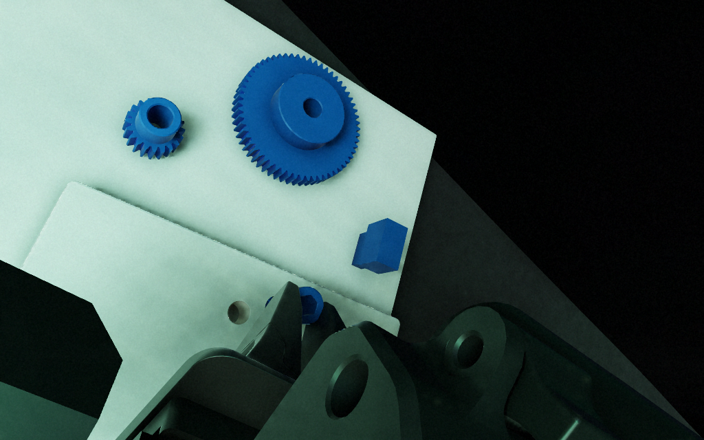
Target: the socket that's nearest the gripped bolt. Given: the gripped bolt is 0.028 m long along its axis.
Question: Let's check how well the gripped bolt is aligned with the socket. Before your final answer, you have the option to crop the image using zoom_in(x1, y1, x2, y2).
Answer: zoom_in(200, 230, 330, 360)
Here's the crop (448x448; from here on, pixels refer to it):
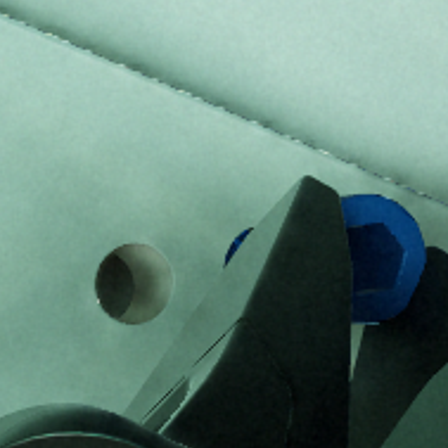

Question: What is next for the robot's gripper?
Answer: Move the gripped bolt 9.8 mm towards the camera. Then push it straight in.
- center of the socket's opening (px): (135, 283)
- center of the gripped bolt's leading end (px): (256, 263)
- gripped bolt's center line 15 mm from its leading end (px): (313, 261)
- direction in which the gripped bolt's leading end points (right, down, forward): [-0.52, 0.16, 0.84]
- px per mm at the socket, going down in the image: 8.8
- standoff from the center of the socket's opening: 12.7 mm
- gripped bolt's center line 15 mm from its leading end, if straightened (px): (310, 256)
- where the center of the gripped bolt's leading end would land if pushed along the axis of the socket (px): (215, 269)
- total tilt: 2°
